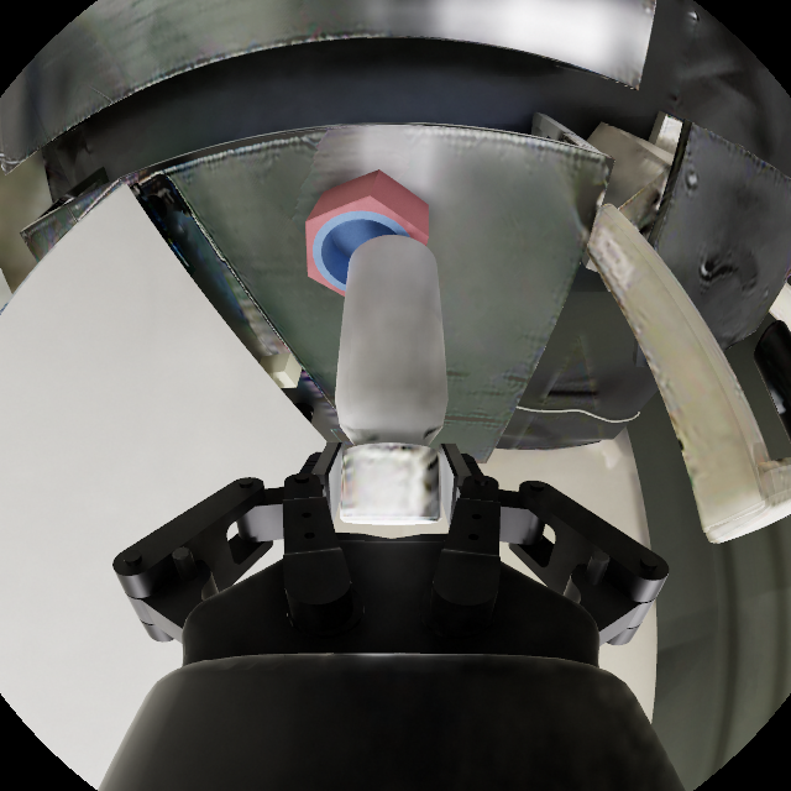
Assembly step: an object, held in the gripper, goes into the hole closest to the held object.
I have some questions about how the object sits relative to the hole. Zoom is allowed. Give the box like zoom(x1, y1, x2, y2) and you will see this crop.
zoom(180, 160, 640, 620)
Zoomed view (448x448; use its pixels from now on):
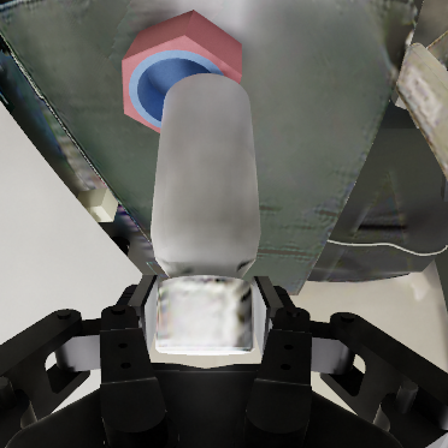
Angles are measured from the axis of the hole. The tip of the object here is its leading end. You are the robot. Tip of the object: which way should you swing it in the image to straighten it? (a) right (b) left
a
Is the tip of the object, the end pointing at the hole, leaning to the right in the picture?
No
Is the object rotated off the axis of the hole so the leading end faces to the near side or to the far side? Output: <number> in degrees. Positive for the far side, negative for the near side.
-8.2
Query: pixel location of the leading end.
(206, 102)
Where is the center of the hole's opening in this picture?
(178, 94)
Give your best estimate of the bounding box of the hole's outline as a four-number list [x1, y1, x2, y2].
[137, 57, 220, 126]
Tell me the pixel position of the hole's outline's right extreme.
(219, 102)
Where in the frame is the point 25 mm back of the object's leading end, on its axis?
(206, 132)
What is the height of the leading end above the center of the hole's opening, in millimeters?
8
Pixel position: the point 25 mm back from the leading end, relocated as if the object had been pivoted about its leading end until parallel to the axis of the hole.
(203, 127)
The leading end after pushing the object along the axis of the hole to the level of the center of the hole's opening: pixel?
(207, 95)
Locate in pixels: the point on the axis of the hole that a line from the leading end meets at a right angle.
(176, 101)
